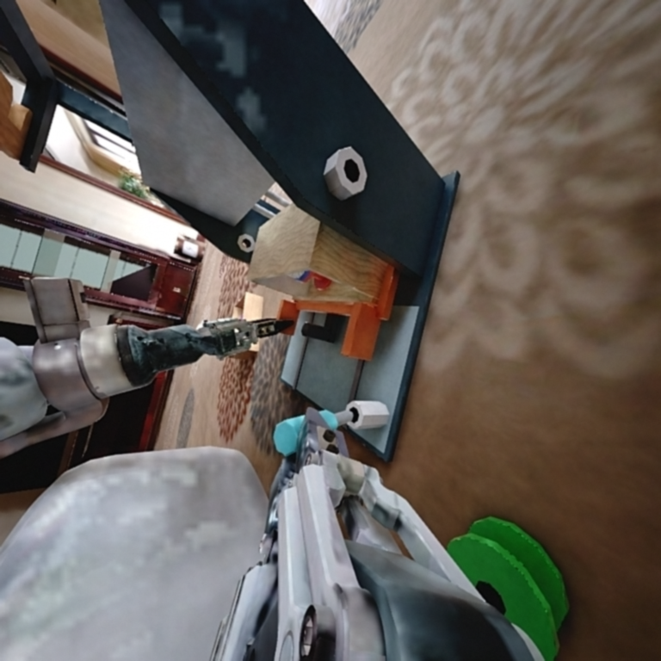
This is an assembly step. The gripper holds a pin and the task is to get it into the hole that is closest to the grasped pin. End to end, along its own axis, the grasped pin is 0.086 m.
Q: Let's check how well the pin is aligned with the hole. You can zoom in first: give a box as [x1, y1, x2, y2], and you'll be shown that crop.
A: [290, 370, 390, 470]
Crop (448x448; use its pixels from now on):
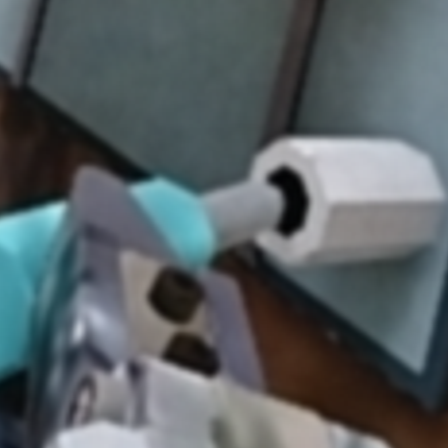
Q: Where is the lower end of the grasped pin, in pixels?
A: (272, 201)
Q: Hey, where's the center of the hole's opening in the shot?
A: (285, 200)
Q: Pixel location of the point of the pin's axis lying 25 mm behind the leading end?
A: (211, 223)
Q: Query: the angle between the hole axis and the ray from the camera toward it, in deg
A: 45
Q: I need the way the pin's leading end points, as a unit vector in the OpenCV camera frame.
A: [0.50, 0.18, 0.85]
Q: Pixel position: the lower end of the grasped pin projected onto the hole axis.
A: (266, 201)
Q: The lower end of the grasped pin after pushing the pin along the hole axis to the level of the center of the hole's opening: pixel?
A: (291, 201)
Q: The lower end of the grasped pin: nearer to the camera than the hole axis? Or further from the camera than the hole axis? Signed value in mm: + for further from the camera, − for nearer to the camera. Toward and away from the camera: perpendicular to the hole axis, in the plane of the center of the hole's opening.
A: -2
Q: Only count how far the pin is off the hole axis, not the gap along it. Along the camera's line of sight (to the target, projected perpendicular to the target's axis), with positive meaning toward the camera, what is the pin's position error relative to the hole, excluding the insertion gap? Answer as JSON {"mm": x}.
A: {"mm": 2}
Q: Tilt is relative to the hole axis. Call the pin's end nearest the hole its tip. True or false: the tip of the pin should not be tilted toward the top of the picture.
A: True
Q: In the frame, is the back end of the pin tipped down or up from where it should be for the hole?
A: down
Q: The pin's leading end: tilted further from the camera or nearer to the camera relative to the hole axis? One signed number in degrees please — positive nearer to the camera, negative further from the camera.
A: -21
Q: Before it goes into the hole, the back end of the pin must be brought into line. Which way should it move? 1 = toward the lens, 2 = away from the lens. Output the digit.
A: 2
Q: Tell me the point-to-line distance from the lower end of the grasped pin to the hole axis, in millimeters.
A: 2
